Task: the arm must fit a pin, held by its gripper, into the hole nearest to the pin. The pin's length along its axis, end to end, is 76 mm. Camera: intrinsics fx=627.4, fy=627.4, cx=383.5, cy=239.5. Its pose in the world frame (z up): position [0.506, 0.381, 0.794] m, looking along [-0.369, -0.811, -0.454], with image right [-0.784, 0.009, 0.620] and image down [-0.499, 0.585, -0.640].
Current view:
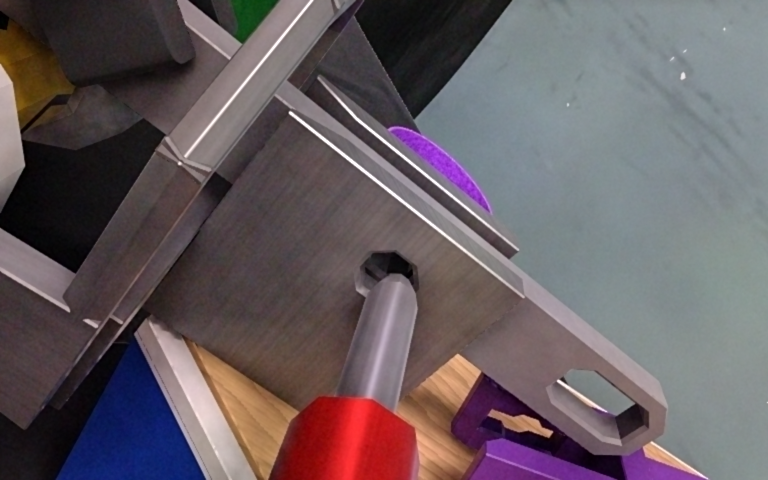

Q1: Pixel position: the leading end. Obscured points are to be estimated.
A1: [397, 282]
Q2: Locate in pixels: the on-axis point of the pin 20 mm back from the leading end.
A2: [375, 365]
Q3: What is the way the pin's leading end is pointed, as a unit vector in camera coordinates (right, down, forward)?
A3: [0.18, -0.55, 0.82]
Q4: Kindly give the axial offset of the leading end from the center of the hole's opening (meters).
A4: 0.001
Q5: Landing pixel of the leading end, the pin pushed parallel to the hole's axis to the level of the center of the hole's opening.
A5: [398, 278]
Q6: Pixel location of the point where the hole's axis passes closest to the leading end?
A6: [385, 282]
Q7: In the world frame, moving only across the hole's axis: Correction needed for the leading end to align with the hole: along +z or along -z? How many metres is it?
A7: 0.001 m -z
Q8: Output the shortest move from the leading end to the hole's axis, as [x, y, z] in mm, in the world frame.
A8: [1.5, -0.3, -1.3]
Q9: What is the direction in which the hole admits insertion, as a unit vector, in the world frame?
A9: [-0.18, -0.98, 0.01]
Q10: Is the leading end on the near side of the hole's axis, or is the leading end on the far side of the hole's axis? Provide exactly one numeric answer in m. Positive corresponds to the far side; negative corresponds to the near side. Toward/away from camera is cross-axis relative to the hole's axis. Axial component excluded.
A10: 0.000
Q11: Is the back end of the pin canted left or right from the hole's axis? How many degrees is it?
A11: 2° left
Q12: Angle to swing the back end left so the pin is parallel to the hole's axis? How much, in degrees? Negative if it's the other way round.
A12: -2
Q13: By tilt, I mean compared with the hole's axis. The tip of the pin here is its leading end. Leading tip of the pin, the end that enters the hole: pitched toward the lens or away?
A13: Toward the lens
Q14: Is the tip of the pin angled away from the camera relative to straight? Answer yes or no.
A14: no
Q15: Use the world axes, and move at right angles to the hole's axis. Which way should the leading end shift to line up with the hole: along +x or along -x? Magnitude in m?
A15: 0.002 m +x
